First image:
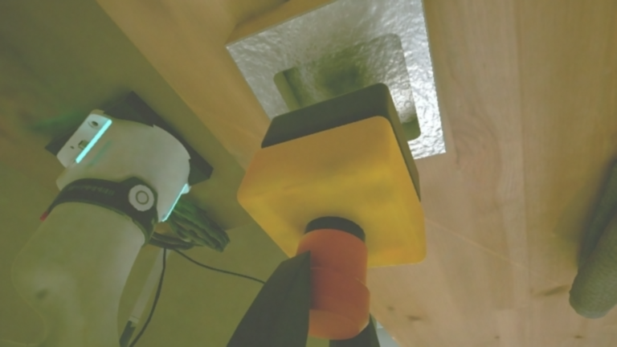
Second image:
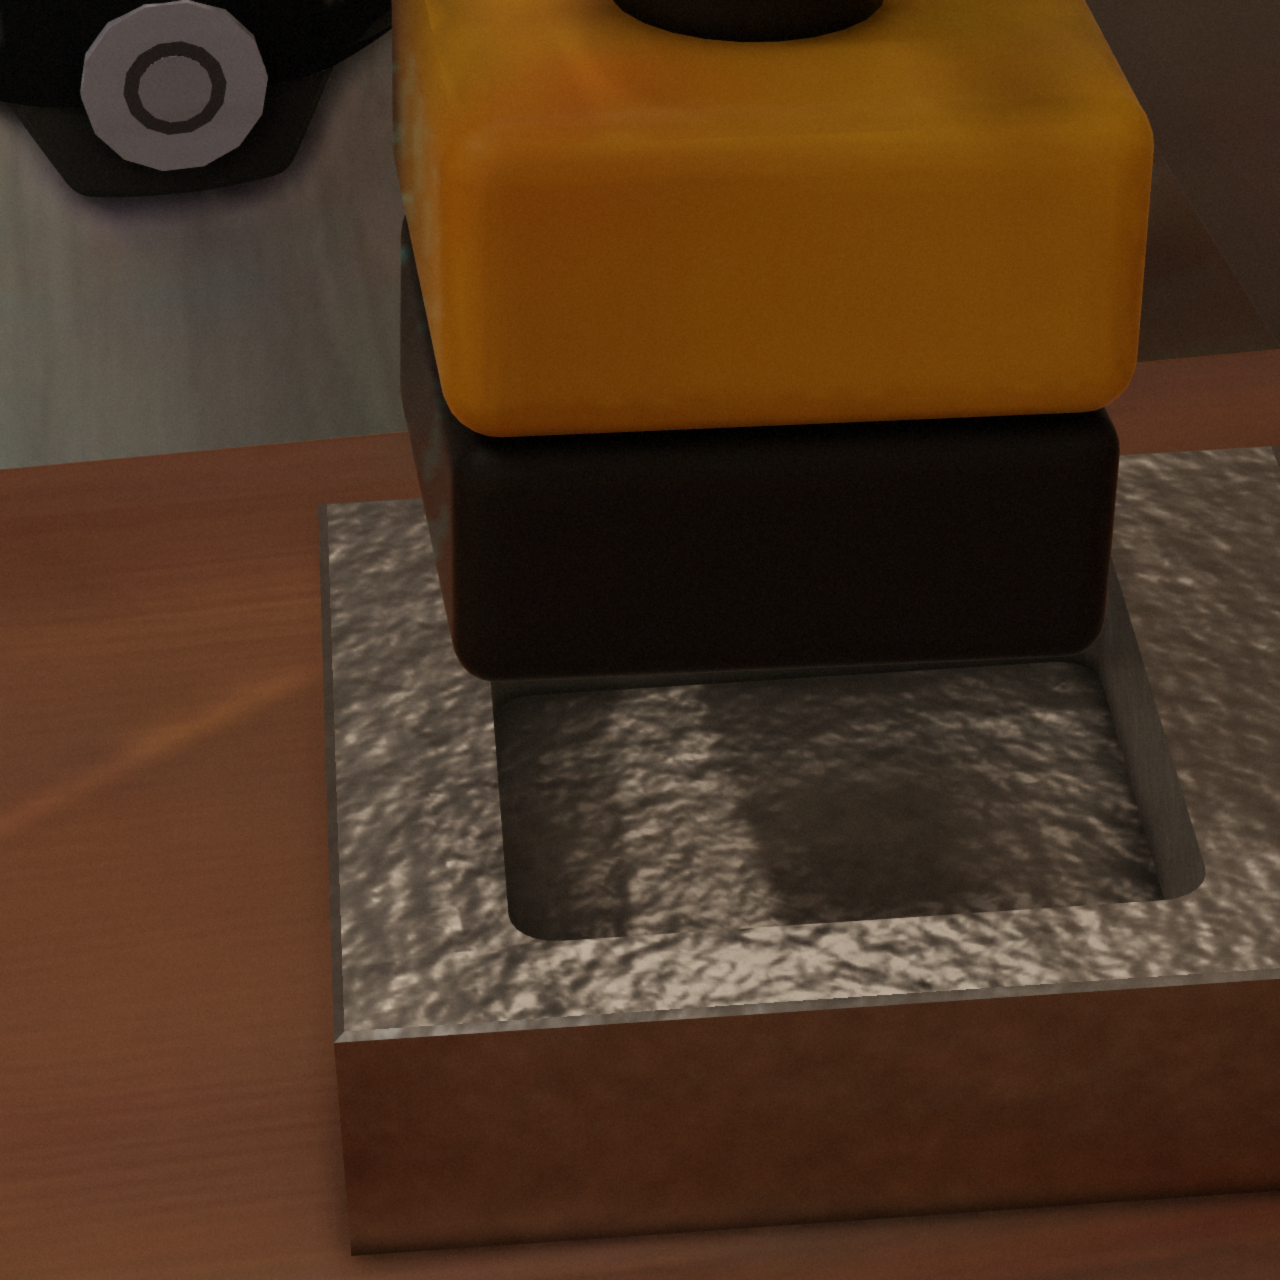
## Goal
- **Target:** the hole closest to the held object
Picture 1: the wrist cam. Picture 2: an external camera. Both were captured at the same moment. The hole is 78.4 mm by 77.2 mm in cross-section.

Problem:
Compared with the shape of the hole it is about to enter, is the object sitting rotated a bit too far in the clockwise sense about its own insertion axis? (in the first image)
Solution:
No

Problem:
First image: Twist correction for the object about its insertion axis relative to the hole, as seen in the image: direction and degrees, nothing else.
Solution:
clockwise 4°

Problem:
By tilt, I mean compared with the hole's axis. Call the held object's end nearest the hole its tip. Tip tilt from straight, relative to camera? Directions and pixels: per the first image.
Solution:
2° away from the camera.

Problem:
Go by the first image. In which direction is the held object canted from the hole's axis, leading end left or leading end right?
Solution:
right

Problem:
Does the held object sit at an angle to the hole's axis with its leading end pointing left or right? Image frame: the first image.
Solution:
right

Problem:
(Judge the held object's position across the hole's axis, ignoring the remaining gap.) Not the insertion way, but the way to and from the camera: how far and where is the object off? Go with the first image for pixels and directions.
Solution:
11.1 mm too far from the camera

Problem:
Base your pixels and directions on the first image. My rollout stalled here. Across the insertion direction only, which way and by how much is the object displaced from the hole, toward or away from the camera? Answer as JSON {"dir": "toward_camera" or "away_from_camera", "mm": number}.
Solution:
{"dir": "away_from_camera", "mm": 11.1}

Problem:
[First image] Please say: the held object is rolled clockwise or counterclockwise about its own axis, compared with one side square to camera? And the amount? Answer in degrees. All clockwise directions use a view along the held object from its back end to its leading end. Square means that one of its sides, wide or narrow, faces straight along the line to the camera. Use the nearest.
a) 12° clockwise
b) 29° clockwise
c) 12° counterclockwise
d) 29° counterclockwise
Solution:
d
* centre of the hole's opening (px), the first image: (350, 108)
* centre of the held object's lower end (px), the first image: (347, 146)
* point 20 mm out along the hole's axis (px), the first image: (350, 127)
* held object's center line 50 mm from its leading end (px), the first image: (337, 208)
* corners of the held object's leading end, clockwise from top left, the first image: (272, 116), (385, 78), (419, 174), (320, 193)
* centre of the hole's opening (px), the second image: (825, 720)
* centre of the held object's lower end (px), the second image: (734, 527)
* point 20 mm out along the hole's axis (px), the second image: (826, 578)
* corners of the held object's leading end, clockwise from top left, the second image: (401, 404), (971, 385), (1104, 663), (462, 690)
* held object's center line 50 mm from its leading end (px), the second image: (755, 124)
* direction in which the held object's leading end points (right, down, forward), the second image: [-0.03, 0.87, 0.49]
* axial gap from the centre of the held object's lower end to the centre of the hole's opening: 24.2 mm
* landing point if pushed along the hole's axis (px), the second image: (737, 699)
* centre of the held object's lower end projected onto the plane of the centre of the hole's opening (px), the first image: (347, 122)

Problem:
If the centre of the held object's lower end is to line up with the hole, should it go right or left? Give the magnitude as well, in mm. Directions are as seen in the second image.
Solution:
right, 10.5 mm

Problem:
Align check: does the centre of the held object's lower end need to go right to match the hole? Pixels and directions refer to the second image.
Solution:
yes
